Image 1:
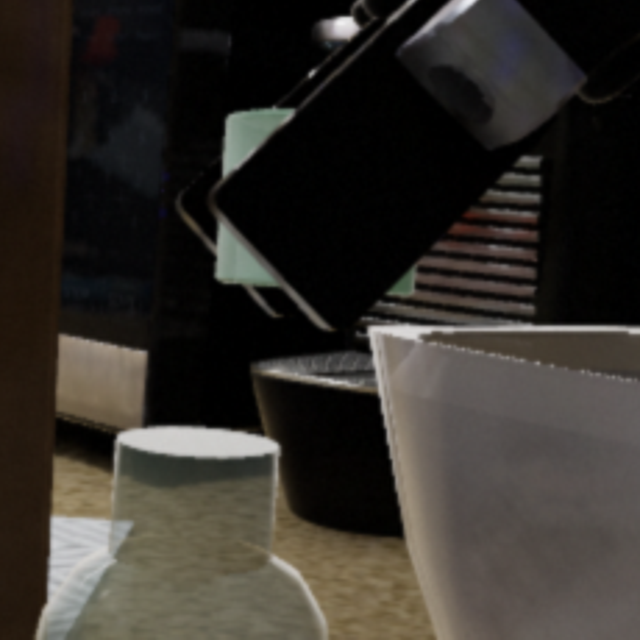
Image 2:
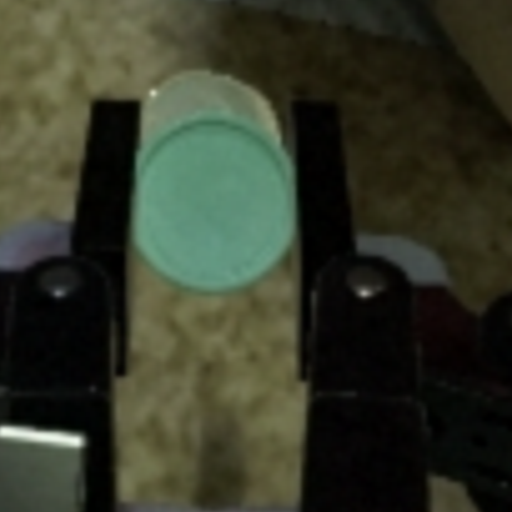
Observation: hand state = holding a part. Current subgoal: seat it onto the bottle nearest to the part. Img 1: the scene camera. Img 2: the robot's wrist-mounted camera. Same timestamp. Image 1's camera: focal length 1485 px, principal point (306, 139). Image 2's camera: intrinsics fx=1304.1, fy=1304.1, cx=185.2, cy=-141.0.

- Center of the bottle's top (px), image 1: (198, 441)
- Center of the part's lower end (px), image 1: (314, 288)
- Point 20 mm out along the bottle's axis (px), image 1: (210, 270)
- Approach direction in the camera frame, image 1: [-0.07, 1.00, -0.03]
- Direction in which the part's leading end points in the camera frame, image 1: [-0.07, 0.99, -0.11]
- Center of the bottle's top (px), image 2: (187, 141)
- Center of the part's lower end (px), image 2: (210, 212)
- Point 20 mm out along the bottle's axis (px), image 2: (176, 120)
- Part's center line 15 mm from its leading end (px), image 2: (211, 203)
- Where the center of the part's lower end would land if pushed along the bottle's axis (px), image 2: (217, 224)
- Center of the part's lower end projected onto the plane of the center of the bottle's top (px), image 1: (304, 436)

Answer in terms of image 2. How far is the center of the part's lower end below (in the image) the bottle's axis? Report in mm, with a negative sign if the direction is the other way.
14.0

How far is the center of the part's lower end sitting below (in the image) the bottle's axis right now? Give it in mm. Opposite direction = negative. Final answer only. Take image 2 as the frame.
14.0

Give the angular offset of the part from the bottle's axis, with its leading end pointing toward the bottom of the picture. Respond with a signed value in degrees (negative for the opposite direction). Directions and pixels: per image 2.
-1
